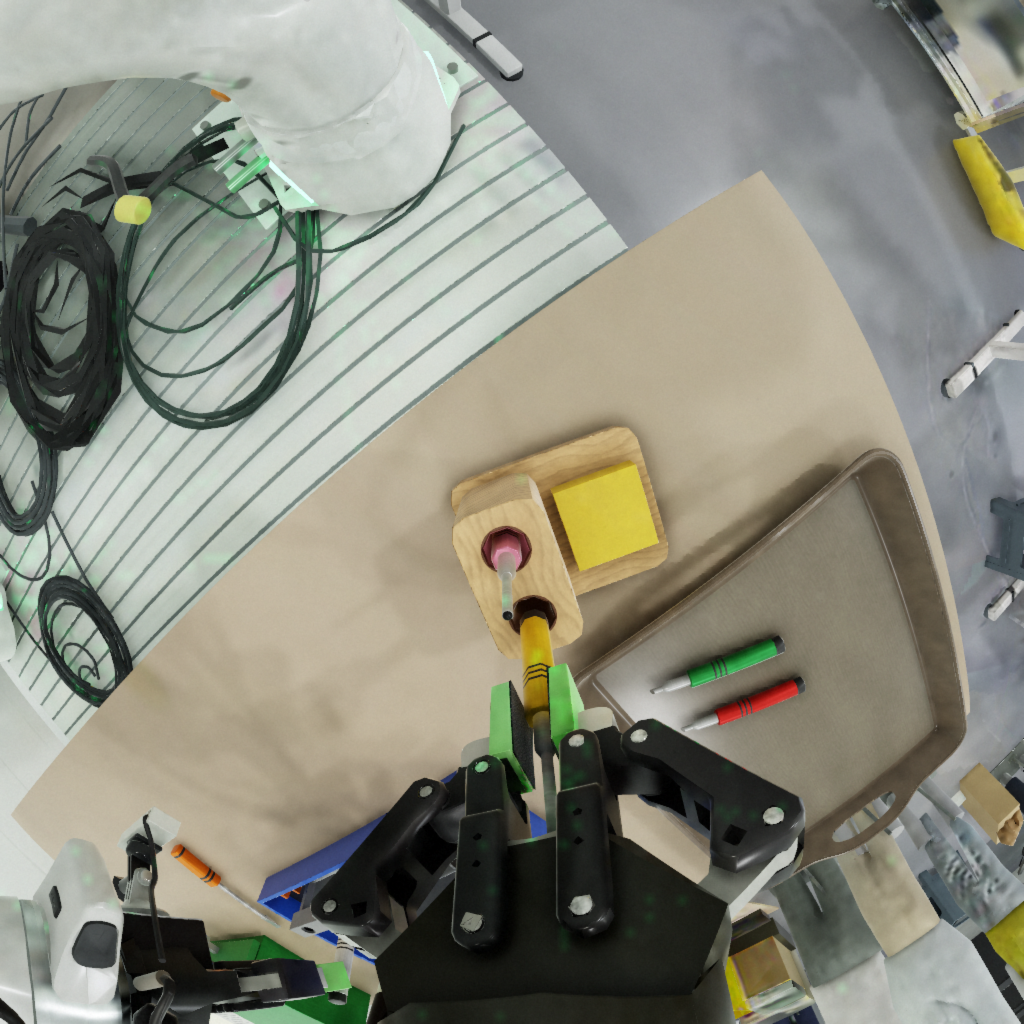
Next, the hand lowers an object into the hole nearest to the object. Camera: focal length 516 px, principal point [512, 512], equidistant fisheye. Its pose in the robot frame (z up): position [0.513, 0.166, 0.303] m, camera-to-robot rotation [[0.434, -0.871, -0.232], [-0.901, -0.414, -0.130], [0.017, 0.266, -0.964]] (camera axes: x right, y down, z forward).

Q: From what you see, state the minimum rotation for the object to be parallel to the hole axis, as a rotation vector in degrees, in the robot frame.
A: [-1, 2, 0]
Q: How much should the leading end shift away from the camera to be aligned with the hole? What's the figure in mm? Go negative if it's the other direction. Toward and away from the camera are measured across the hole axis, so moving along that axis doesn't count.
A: 0
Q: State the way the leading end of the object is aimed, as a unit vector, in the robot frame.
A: [0.04, 0.01, -1.00]
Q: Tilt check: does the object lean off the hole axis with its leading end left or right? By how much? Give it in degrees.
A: 0.7° right
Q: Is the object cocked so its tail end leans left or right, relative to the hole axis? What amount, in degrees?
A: 0.7° left
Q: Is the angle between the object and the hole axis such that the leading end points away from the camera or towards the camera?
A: Towards
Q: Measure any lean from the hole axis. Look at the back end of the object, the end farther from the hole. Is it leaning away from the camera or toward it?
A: Away
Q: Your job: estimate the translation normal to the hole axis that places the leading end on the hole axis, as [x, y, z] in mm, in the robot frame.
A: [0.2, 0.5, 0.0]
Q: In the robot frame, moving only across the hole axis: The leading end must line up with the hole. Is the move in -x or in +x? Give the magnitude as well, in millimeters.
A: 0 mm
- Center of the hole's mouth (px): [532, 617]
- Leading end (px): [533, 620]
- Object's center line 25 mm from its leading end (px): [536, 647]
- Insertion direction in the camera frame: [-0.02, -0.27, 0.96]
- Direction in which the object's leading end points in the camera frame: [-0.01, -0.31, 0.95]
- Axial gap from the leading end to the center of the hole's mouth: 3 mm
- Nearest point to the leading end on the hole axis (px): [533, 619]
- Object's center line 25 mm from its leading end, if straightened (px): [536, 645]
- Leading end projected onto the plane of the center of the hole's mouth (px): [533, 617]
